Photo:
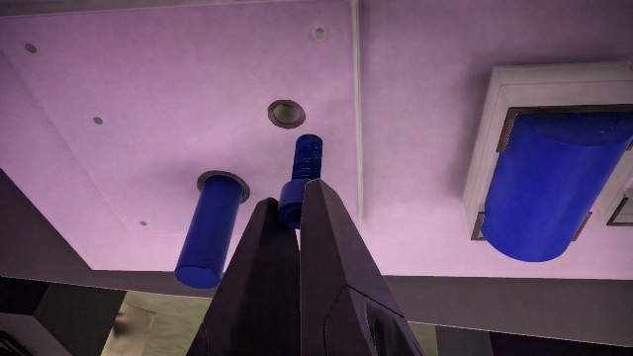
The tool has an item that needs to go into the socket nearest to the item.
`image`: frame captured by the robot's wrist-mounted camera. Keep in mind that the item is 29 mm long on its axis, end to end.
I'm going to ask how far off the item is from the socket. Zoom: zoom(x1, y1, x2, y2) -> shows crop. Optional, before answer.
zoom(220, 50, 400, 230)
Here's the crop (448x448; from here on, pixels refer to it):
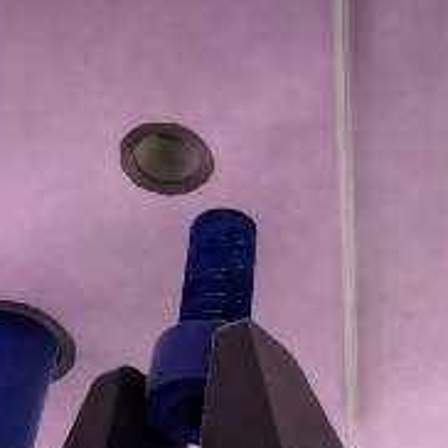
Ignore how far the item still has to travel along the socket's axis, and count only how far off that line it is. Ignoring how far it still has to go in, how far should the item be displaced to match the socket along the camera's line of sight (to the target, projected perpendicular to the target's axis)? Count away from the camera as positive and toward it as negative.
+4 mm
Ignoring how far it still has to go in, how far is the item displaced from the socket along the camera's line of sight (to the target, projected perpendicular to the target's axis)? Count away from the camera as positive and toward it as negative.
-4 mm
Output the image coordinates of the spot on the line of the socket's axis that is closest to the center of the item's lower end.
[150, 239]
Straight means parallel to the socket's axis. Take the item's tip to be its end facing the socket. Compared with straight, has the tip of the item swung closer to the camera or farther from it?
closer
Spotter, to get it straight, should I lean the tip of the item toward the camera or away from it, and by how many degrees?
Away from the camera, 2°
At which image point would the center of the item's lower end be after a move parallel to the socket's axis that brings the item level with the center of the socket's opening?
[234, 149]
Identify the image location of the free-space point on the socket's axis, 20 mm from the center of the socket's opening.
[146, 262]
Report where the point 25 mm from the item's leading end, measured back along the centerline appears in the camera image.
[204, 390]
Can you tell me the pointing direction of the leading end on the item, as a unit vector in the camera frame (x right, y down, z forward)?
[0.07, -0.75, 0.66]
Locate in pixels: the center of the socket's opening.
[166, 160]
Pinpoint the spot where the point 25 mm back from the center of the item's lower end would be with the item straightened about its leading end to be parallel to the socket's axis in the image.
[204, 385]
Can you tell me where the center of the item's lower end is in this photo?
[224, 229]
